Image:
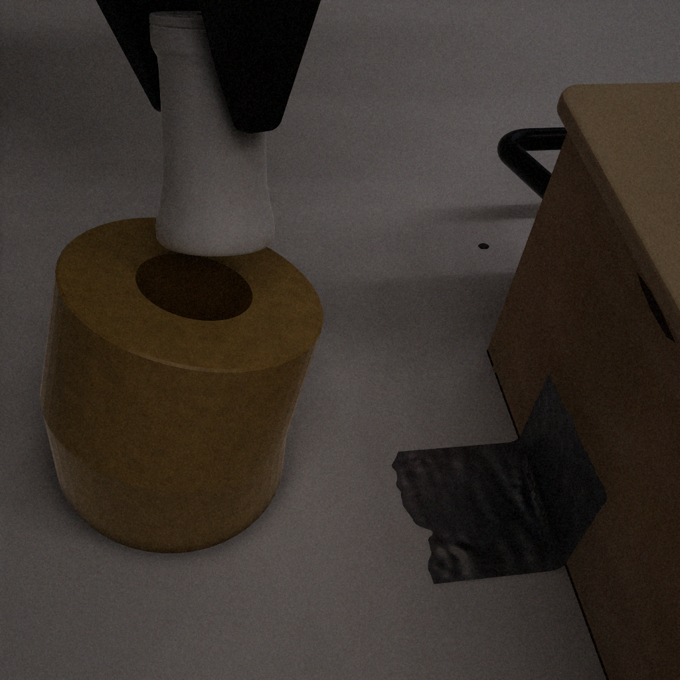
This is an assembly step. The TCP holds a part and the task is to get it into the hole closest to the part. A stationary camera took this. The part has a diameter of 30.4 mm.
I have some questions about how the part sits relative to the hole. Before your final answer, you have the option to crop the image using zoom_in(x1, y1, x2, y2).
zoom_in(10, 10, 410, 410)
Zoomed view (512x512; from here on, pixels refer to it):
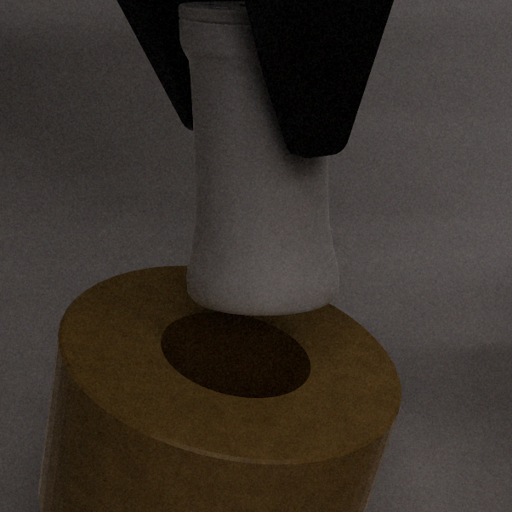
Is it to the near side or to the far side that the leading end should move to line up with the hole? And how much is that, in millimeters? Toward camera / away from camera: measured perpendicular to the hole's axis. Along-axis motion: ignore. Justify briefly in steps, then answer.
Leading end at [263, 295], hole at [236, 353]
Gap along the axis ≈ 13.1 mm
Pushed straight in, it lands at [251, 349]
Its miss has a component of 6.9 px to the far side
Scale that way ≈ 2.57 px/mm
Offset = 6.9 / 2.57 = 2.7 mm
Answer: Near side, 2.7 mm
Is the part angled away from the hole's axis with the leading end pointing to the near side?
Yes
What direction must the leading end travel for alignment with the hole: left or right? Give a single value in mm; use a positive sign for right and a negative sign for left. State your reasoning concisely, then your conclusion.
Leading end at [263, 295], hole at [236, 353]
Gap along the axis ≈ 13.1 mm
Pushed straight in, it lands at [251, 349]
Its miss has a component of 12.9 px right
Scale that way ≈ 4.89 px/mm
Offset = 12.9 / 4.89 = 2.6 mm
Answer: -2.6
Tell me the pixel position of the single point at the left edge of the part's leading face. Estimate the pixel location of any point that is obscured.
[188, 294]
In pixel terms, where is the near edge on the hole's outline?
[227, 394]
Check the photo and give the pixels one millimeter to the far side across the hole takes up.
2.6
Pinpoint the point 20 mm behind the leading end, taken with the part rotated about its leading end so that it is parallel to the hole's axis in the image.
[284, 207]
